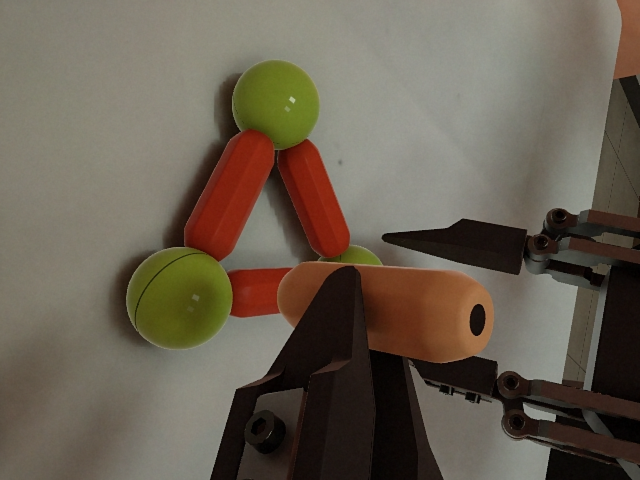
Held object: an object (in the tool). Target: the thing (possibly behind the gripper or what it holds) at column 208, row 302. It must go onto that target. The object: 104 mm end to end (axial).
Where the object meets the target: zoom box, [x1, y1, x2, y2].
[160, 190, 360, 390]
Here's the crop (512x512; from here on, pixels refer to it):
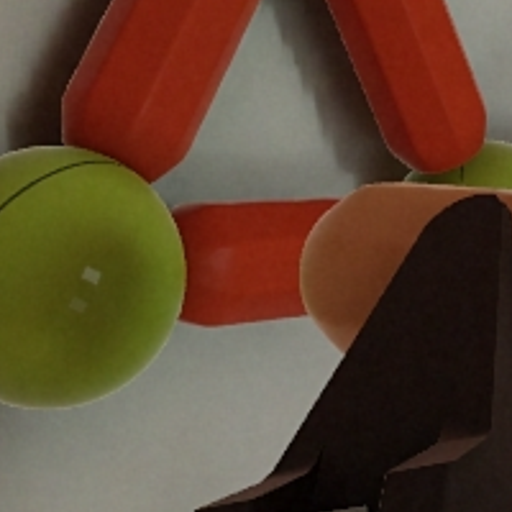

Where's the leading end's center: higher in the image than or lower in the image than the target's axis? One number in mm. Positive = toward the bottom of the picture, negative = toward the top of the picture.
-5

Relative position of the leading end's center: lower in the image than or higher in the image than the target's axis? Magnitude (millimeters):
5 mm higher

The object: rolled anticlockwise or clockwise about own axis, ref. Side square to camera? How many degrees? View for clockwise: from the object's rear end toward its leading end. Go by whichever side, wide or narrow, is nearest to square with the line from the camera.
8.6 deg anticlockwise

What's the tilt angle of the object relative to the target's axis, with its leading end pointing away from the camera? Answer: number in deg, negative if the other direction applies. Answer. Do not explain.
-1.0

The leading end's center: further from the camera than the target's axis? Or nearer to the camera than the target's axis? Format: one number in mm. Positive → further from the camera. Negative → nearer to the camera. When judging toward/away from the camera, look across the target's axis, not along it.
-3

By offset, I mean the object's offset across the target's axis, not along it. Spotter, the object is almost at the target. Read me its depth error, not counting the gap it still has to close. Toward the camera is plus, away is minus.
+3 mm

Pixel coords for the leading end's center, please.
(187, 247)

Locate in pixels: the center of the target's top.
(124, 287)

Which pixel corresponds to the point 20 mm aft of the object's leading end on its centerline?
(302, 263)

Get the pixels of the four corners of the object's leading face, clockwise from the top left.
(111, 155), (261, 157), (256, 331), (105, 347)

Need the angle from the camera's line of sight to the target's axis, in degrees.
32.8

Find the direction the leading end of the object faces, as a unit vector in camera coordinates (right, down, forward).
[-0.71, -0.02, 0.71]

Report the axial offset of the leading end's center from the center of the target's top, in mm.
16

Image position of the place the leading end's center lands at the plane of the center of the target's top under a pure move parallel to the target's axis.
(109, 239)
